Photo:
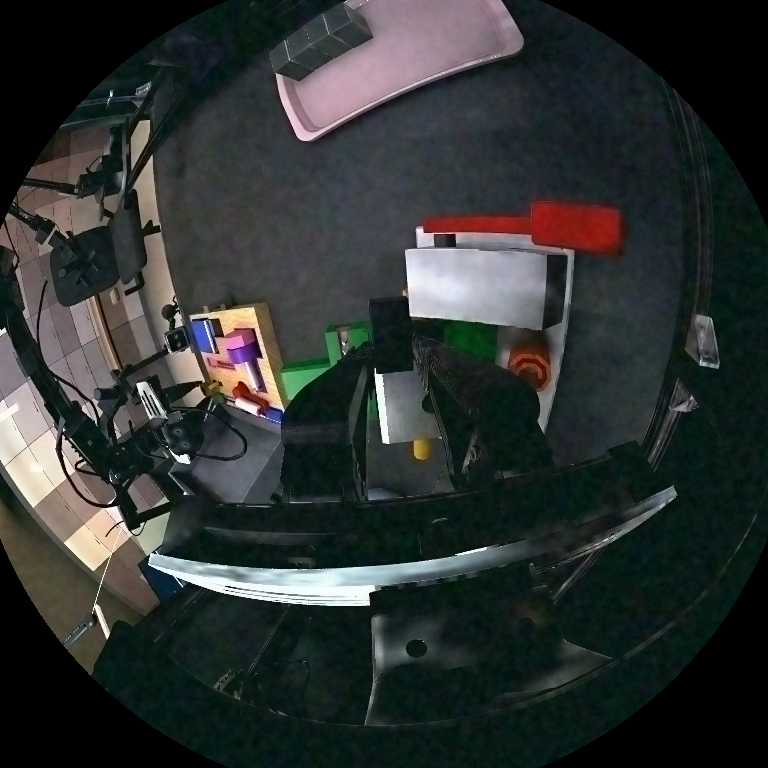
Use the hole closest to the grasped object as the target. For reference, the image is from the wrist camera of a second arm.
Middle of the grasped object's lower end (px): (215, 383)
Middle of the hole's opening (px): (217, 383)
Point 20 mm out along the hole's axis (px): (209, 388)
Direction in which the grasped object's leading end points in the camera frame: [0.51, -0.45, 0.74]
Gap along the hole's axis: 1.8 mm
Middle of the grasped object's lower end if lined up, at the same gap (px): (216, 383)
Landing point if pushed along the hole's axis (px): (216, 383)
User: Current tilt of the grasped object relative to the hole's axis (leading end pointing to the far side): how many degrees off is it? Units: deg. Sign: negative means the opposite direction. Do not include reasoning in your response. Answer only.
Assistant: -2
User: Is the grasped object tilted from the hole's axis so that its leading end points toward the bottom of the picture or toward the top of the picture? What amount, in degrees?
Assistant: Down, 2°
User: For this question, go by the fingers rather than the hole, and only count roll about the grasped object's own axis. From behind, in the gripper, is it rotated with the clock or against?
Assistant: against
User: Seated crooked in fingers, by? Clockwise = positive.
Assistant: -12°
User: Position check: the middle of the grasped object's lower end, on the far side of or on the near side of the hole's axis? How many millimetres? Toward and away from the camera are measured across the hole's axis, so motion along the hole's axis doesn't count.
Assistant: Can't tell exactly from this view: probably between 6.0 mm to the near side and 15.0 mm to the far side. A closer look or another angle would help.
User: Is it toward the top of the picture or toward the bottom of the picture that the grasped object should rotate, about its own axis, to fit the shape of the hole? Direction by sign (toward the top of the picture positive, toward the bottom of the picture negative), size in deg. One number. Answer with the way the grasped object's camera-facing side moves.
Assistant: -18
